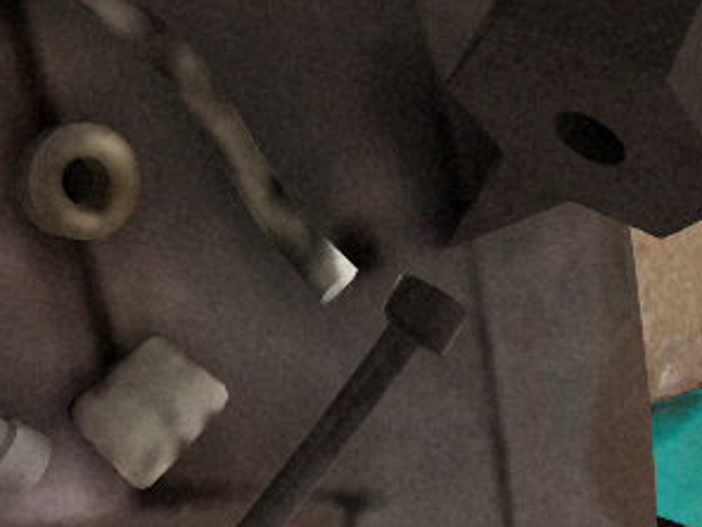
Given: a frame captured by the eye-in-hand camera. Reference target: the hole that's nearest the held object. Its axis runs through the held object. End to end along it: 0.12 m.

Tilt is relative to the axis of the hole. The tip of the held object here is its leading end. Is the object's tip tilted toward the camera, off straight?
Yes.
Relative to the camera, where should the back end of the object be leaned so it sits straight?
Toward the camera
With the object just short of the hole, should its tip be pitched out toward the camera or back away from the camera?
Back away from the camera
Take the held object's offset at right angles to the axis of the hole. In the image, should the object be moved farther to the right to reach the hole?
Yes
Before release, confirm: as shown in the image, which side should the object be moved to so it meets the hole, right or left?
Right
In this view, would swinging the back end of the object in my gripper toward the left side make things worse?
Yes
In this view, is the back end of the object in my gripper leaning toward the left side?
Yes
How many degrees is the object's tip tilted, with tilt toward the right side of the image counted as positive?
4°
